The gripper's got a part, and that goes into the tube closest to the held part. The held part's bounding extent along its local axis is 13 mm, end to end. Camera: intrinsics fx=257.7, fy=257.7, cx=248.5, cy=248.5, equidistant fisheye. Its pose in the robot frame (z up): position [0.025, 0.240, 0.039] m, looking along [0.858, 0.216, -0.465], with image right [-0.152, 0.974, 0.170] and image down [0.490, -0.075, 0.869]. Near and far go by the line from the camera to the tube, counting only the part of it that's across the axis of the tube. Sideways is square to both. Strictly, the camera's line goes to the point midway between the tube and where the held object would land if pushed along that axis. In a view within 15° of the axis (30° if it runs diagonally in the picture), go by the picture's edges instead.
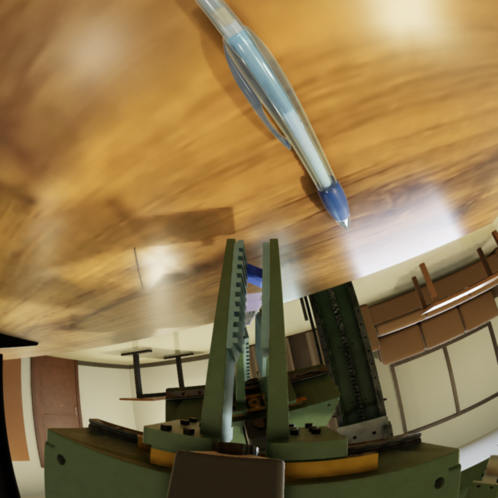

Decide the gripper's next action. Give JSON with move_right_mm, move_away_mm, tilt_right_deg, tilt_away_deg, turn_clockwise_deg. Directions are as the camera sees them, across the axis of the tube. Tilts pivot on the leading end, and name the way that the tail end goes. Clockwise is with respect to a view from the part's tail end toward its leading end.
{"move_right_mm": 2.4, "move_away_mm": -5.2, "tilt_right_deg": 12, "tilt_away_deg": -4, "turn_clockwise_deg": -38}
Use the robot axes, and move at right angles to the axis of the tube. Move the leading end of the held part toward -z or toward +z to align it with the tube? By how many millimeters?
5.7 mm +z
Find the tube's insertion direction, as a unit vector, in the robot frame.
[1.00, 0.06, -0.02]
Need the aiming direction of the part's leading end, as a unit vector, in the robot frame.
[0.97, 0.21, 0.15]
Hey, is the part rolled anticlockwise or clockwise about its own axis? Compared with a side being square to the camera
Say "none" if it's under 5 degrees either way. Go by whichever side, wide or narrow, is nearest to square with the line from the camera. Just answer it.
clockwise
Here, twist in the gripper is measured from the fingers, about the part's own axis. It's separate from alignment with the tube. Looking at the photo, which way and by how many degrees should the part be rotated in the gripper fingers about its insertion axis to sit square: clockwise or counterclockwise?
counterclockwise, 25°
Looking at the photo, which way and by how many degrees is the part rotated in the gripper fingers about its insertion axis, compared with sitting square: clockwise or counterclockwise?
clockwise, 25°
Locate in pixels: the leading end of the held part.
(255, 282)
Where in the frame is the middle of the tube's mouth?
(254, 296)
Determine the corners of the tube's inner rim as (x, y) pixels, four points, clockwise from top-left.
(245, 294), (262, 292), (264, 298), (246, 301)
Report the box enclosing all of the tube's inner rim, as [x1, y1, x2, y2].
[245, 292, 264, 301]
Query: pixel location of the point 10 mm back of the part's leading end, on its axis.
(254, 272)
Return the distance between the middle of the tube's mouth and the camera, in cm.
14.0 cm
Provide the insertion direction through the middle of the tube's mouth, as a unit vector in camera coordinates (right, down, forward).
[-0.10, 0.47, 0.88]
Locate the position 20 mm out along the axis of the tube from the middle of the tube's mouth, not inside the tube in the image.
(260, 284)
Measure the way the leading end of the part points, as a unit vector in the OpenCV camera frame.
[0.08, 0.58, 0.81]
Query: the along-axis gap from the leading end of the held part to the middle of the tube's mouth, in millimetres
6.7
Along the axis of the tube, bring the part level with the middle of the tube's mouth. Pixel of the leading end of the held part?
(254, 286)
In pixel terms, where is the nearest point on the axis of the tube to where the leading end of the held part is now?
(256, 293)
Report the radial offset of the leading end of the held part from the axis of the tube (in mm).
5.8
